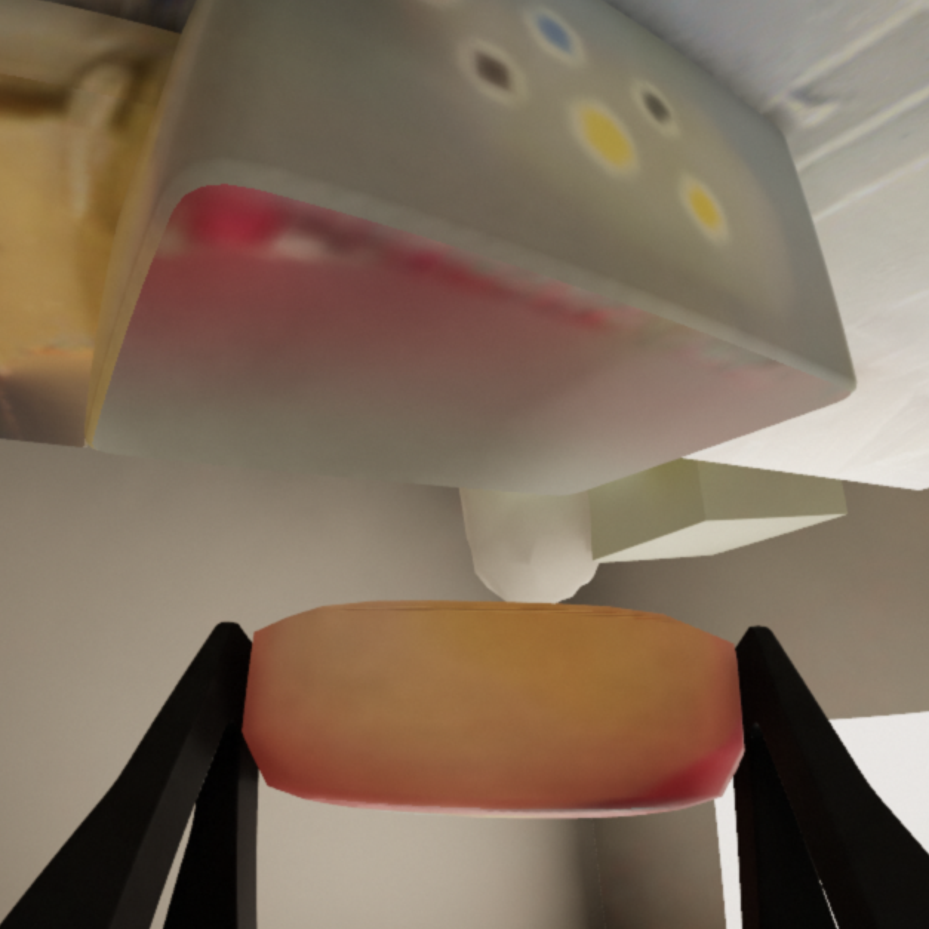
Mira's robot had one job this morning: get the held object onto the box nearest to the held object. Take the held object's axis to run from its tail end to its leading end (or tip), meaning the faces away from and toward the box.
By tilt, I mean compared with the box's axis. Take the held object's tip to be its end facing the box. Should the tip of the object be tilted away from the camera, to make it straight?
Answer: No
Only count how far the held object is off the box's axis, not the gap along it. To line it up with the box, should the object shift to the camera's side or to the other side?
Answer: the camera's side
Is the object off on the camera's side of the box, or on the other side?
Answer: the other side
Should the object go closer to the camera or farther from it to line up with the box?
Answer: Closer
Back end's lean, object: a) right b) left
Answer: b
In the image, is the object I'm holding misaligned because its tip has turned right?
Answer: Yes
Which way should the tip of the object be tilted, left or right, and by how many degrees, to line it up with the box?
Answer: Left, 7 degrees
